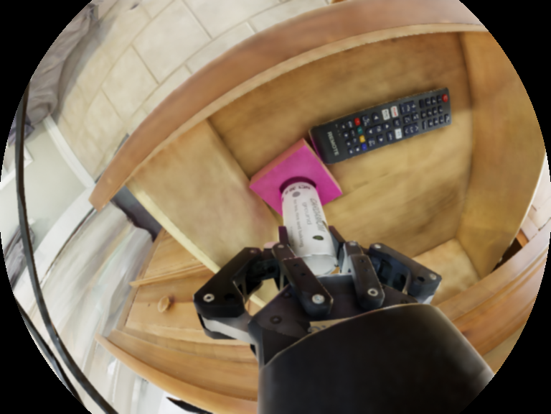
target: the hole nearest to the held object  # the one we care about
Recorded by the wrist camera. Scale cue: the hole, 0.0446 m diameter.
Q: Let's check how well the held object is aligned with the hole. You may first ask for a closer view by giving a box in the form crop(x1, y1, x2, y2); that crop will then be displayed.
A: crop(230, 130, 370, 270)
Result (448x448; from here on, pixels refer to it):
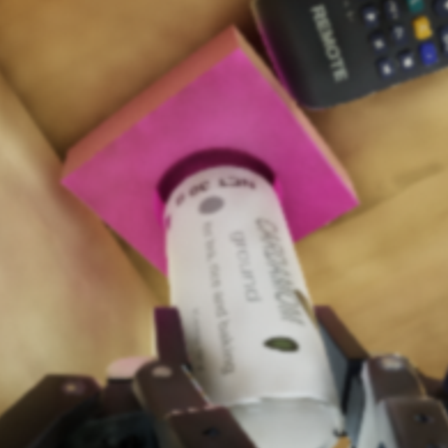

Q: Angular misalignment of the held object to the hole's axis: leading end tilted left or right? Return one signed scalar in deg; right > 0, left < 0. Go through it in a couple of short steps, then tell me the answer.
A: Leading end at [221, 213]
50 mm back along its center line: [243, 322]
If it were straight, that would be at [232, 319]
The difference has a component of 10.1 px right
At about 3.55 px/mm, that's 10.1 / 3.55 = 2.8 mm
Its tail end leans asin(2.8 / 50) = 3° that way, so its leading end points left
Answer: -3

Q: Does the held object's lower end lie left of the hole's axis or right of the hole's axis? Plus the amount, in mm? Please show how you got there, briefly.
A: Leading end at [221, 213], hole at [218, 203]
Gap along the axis ≈ 2.9 mm
Pushed straight in, it lands at [221, 208]
Its miss has a component of 2.6 px right
Scale that way ≈ 2.9 px/mm
Offset = 2.6 / 2.9 = 0.9 mm
Answer: 0.9 mm right

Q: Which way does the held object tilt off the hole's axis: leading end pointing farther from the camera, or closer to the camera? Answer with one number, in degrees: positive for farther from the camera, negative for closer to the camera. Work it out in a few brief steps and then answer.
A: Leading end at [221, 213]
50 mm back along its center line: [243, 322]
If it were straight, that would be at [232, 319]
The difference has a component of 3.7 px farther from the camera
At about 2.42 px/mm, that's 3.7 / 2.42 = 1.5 mm
Its tail end leans asin(1.5 / 50) = 2° that way, so its leading end points closer to the camera
Answer: -2

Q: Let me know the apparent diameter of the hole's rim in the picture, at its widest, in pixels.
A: 129

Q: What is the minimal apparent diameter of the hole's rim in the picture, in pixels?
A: 105

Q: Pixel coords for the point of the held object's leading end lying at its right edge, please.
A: [278, 204]

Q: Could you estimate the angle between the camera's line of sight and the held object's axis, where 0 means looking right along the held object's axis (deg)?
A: 39

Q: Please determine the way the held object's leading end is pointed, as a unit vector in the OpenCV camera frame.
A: [-0.03, -0.65, 0.76]

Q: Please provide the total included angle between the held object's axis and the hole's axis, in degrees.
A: 4
